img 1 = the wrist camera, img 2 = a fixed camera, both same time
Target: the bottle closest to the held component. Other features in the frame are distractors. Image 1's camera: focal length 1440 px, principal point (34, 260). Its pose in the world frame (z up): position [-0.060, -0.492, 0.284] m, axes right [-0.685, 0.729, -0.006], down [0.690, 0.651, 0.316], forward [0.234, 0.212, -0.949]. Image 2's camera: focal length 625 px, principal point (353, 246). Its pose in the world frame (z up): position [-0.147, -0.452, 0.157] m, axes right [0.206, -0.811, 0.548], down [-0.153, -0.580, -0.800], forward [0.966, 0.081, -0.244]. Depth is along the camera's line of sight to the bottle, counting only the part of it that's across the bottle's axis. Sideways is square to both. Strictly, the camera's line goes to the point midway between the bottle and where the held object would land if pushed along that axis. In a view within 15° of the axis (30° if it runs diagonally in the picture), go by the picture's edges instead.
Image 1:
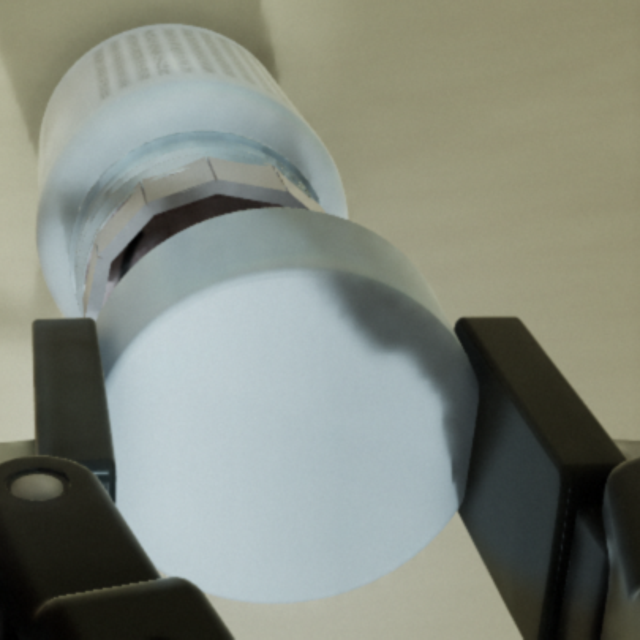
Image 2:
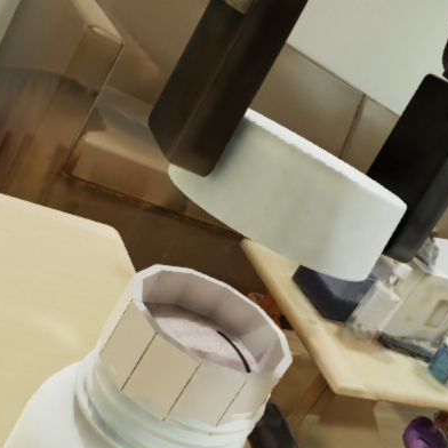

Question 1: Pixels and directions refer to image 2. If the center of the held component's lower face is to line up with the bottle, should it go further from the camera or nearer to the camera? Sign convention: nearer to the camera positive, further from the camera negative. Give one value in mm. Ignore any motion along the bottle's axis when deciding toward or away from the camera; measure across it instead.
-2
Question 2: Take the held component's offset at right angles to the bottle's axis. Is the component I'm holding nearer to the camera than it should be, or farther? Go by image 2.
It's nearer than it should be.
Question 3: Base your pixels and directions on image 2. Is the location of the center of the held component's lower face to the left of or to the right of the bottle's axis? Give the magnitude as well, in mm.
left, 1 mm
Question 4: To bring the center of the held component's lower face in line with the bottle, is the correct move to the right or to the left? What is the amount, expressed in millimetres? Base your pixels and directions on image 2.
right, 1 mm
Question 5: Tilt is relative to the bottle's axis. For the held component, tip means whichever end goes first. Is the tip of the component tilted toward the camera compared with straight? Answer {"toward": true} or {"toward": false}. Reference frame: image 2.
{"toward": true}
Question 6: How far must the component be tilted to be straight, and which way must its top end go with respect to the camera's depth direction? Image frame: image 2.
6 degrees, top end toward the camera
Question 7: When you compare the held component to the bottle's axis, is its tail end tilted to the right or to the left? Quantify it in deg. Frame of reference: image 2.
left, 3 degrees
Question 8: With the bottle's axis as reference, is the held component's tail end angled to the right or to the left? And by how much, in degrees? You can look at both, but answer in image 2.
left, 3 degrees
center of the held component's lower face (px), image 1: (265, 373)
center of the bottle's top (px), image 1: (223, 311)
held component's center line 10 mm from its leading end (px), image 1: (277, 416)
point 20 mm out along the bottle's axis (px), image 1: (242, 367)
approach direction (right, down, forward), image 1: [0.01, -0.32, 0.95]
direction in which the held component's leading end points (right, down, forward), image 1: [0.01, -0.42, 0.91]
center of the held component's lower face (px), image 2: (270, 222)
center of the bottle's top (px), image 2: (215, 318)
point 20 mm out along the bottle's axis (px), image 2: (263, 243)
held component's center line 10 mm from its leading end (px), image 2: (295, 179)
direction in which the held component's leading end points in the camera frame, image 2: [-0.50, 0.85, 0.16]
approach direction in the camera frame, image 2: [-0.55, 0.80, 0.24]
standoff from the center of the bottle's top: 25 mm
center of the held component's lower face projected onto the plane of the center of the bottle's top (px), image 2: (208, 320)
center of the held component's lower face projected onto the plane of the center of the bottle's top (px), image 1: (239, 302)
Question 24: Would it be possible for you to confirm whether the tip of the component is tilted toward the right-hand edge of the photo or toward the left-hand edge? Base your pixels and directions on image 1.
It is tilted toward the right-hand edge.
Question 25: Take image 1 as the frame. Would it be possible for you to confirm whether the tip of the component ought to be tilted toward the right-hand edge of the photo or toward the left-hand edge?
It ought to be tilted toward the left-hand edge.
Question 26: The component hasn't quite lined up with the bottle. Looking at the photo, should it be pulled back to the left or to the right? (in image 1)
It should be pulled back to the left.
